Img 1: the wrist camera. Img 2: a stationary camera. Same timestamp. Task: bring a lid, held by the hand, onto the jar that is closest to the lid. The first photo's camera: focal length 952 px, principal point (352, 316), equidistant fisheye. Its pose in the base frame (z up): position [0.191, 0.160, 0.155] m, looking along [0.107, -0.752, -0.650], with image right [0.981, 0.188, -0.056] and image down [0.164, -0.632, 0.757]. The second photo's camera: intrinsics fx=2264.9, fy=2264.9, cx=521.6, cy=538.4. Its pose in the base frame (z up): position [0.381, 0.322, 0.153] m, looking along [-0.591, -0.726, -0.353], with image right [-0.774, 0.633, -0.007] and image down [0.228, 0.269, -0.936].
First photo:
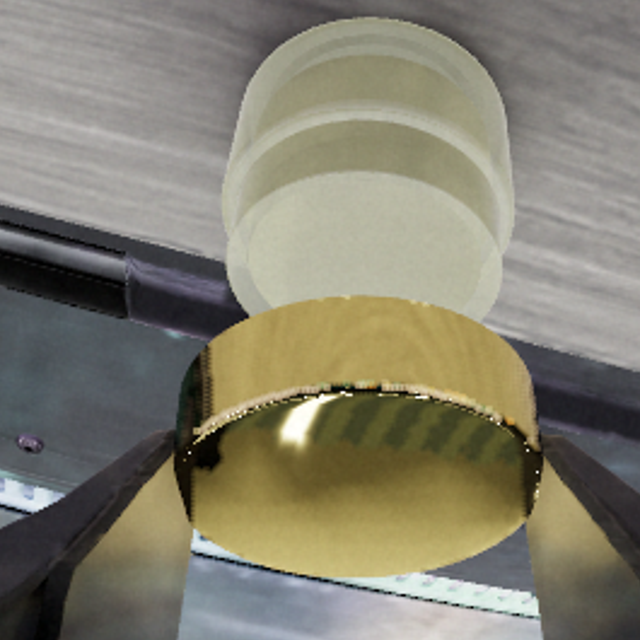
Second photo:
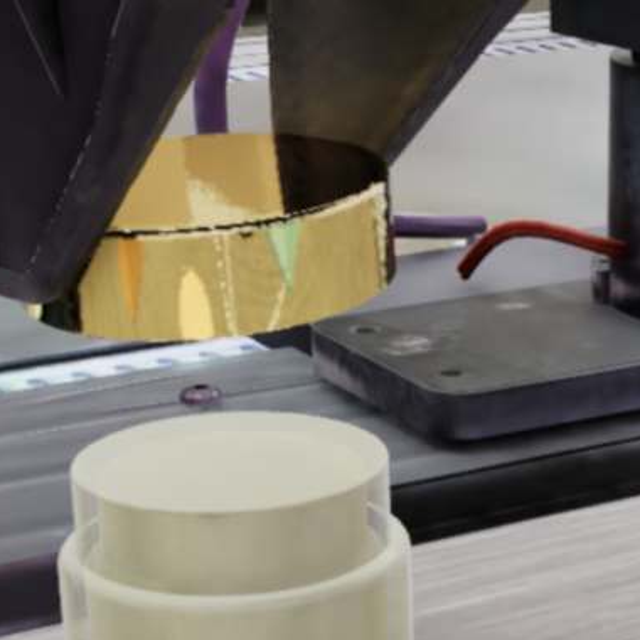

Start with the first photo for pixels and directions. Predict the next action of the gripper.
Swing the lid's rear end 3.8° left, pivoting on its leading end. Shift the lid 2.1 mm closer to the camera. Then push it straight on.
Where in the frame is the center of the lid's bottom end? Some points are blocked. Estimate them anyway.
(356, 413)
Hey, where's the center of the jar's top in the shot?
(363, 276)
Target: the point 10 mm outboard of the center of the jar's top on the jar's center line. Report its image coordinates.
(360, 320)
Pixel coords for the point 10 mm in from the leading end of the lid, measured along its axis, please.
(357, 468)
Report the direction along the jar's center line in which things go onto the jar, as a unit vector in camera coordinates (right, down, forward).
[0.06, -0.76, 0.65]
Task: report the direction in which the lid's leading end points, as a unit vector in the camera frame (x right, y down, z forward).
[-0.01, -0.75, 0.66]
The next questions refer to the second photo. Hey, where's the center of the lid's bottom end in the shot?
(209, 280)
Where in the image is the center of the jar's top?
(230, 457)
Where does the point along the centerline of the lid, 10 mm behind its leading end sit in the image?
(203, 215)
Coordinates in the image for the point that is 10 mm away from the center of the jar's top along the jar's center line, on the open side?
(227, 394)
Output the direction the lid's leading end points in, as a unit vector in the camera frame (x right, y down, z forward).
[0.04, 0.91, 0.40]
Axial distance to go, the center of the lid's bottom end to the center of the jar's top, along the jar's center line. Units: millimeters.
27.3 mm
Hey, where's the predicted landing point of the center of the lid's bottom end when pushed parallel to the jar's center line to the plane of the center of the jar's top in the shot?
(219, 455)
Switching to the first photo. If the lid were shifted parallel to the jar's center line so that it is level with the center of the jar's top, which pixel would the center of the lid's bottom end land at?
(365, 284)
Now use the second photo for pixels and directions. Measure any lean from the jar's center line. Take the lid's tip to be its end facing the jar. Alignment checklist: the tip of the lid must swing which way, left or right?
left
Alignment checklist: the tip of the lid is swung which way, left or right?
right
